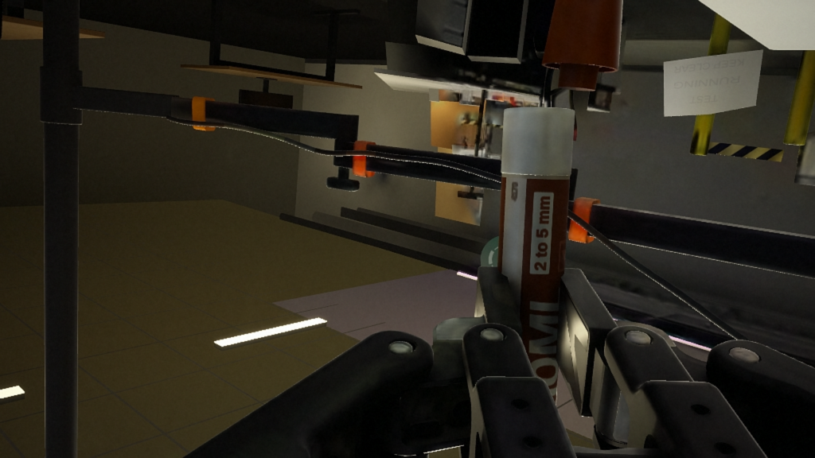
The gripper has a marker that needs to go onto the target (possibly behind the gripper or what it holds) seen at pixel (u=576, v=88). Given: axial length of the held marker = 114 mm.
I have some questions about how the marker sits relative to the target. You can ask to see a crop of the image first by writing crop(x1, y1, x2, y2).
crop(450, 40, 650, 240)
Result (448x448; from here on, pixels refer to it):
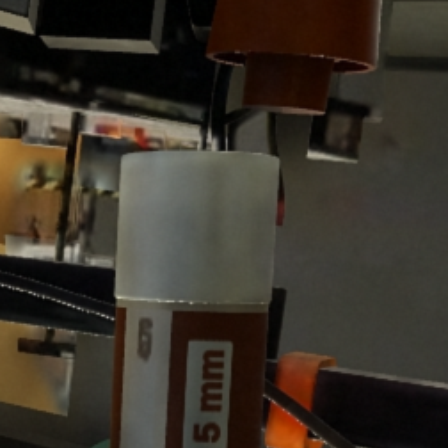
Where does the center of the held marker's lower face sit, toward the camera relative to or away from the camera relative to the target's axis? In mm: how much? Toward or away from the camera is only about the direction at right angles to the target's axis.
Unclear from this view: probably between 5 mm toward and 6 mm away. I'd look again from closer, or from another side.
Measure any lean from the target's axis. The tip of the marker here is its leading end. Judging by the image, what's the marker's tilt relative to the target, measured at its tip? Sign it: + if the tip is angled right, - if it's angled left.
-5°
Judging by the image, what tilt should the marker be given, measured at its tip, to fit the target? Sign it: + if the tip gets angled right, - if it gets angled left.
5°
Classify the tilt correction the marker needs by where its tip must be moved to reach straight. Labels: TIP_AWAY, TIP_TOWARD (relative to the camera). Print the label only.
TIP_TOWARD
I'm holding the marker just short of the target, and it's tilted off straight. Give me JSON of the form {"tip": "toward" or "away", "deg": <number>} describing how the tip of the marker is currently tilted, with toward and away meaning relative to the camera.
{"tip": "away", "deg": 2}
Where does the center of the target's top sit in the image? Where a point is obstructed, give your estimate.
[283, 110]
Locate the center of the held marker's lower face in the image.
[199, 156]
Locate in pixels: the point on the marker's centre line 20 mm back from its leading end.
[190, 330]
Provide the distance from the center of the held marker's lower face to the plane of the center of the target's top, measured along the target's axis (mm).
6
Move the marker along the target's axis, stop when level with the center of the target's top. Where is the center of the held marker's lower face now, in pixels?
[206, 103]
